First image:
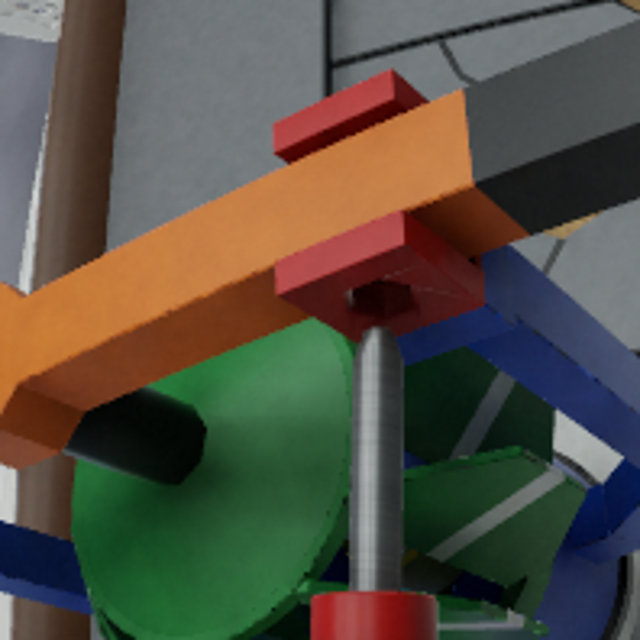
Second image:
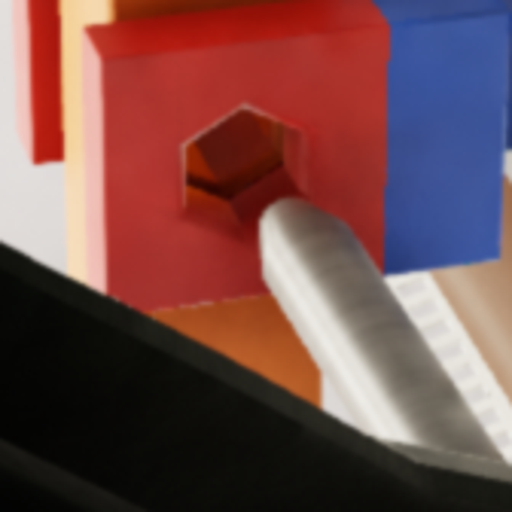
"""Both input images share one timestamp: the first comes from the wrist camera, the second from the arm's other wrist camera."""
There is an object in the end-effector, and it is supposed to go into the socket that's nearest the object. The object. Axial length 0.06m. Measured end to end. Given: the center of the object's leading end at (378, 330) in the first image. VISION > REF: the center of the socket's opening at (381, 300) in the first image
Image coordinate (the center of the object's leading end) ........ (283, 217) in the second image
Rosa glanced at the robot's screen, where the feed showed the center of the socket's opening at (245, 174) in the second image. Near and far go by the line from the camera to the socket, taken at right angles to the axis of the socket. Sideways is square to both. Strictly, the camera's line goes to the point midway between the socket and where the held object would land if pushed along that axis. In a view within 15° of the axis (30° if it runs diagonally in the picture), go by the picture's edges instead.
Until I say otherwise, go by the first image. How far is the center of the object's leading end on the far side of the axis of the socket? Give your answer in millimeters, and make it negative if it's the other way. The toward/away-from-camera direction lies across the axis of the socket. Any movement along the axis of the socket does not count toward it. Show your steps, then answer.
The first image: leading end at (378, 330), socket at (381, 300)
The second image: leading end at (283, 217), socket at (245, 174)
Let g be the gap along the axis, d the offset away from the first image's camera, and s the offset to the right in the first image
s ≈ -0.6 mm
In the first image it looks 3.6 mm out along the axis: 0.87 g + 0.48 d = 3.6
In the second image it looks 0.6 mm across the axis (right is positive): 0.51 d + 0.86 s = 0.6
Solving: g = 2.9 mm, d = 2.2 mm
So: 2.2
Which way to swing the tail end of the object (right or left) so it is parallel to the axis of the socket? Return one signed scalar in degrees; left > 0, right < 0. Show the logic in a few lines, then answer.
Leading end at (378, 330)
30 mm back along its center line: (375, 580)
If it were straight, that would be at (394, 570)
The difference has a component of 19.7 px left
At about 8.87 px/mm, that's 19.7 / 8.87 = 2.2 mm
Its tail end leans asin(2.2 / 30) = 4° that way, so its leading end points right
So: -4
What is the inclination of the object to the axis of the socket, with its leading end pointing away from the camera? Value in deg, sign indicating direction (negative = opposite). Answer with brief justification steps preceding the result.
If it were straight, the object would be seen about 62° from end-on
It's seen about 72° from end-on
Its tail end leans 72 - 62 = 10° away from the camera, so its leading end points toward the camera
So: -10
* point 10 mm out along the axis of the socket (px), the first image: (386, 375)
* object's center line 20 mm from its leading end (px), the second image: (417, 424)
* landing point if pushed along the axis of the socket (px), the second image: (270, 194)
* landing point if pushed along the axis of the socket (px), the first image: (377, 309)
